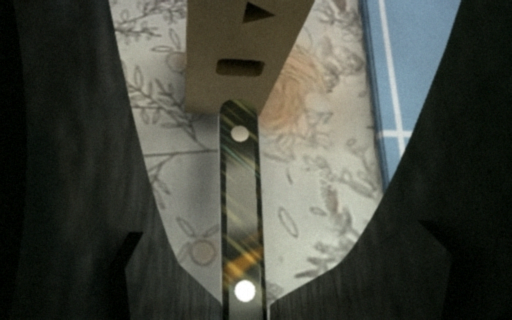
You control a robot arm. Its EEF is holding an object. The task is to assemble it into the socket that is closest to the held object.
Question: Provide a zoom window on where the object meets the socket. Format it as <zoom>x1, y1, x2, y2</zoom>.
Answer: <zoom>90, 40, 340, 290</zoom>
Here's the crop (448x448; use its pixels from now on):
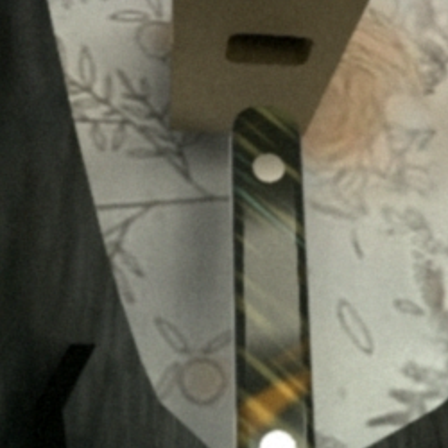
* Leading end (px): (263, 114)

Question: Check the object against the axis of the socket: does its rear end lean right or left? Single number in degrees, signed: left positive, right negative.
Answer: -1
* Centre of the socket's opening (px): (268, 50)
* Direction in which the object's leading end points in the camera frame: [-0.05, -0.92, 0.40]
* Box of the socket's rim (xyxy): [224, 32, 316, 66]

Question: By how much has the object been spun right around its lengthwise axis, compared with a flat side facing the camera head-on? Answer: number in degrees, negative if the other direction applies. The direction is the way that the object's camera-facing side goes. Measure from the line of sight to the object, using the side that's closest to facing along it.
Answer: 7
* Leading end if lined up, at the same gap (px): (269, 97)

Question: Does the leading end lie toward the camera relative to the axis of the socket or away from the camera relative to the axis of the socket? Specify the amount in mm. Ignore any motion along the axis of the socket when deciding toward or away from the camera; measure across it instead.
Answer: Away, 7.2 mm

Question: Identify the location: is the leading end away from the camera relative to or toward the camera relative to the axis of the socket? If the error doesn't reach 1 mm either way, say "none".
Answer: Away

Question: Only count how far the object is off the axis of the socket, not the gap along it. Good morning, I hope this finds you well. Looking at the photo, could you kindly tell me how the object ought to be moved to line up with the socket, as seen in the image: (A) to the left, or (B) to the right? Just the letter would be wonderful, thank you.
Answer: B

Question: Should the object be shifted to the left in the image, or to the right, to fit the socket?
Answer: It should be shifted to the right.

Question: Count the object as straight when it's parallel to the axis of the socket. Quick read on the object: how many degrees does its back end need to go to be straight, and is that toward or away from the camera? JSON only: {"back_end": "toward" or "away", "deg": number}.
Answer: {"back_end": "away", "deg": 8}

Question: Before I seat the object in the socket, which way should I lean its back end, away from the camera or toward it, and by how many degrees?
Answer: Away from the camera, by 8 degrees.
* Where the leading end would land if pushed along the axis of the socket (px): (263, 68)
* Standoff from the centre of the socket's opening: 9.1 mm
